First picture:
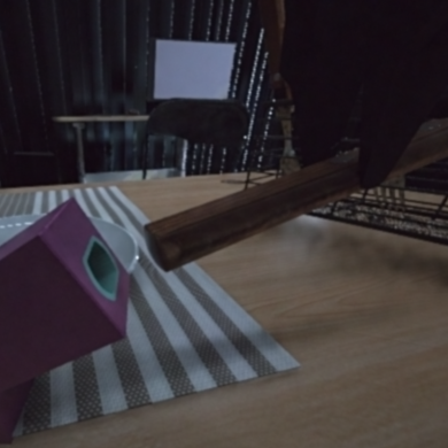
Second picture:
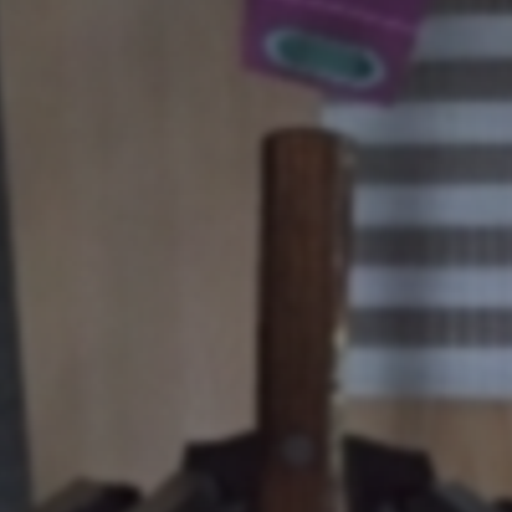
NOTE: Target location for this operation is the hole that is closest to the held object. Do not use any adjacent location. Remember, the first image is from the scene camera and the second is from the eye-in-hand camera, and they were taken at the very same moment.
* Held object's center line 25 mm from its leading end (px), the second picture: [304, 252]
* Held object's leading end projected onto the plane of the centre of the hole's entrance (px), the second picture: [327, 65]
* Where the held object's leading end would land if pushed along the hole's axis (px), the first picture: [108, 271]
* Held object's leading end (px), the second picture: [309, 128]
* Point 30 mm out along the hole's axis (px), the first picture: [191, 217]

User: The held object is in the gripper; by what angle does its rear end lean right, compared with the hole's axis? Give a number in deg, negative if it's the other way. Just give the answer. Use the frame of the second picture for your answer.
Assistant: 13

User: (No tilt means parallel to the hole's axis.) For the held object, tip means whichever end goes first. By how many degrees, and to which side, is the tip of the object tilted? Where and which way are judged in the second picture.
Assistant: 13° to the left

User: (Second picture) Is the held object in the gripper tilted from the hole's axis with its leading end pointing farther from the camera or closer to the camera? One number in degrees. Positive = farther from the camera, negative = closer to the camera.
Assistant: -14
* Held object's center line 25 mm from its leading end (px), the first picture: [225, 221]

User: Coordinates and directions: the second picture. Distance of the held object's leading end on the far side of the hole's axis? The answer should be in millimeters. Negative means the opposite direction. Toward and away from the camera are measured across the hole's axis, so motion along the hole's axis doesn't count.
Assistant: 2.9
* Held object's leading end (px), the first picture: [148, 250]
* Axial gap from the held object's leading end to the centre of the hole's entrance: 14.7 mm
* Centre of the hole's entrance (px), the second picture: [324, 58]
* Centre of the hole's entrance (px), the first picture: [103, 266]

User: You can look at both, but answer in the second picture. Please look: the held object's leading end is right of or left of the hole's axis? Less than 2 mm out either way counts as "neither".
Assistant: neither

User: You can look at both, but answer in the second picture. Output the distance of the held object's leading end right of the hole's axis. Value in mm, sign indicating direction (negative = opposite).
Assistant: 1.0
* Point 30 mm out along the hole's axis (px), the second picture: [286, 190]

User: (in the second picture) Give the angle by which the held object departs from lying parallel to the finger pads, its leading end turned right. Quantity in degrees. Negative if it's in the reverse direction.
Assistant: 1
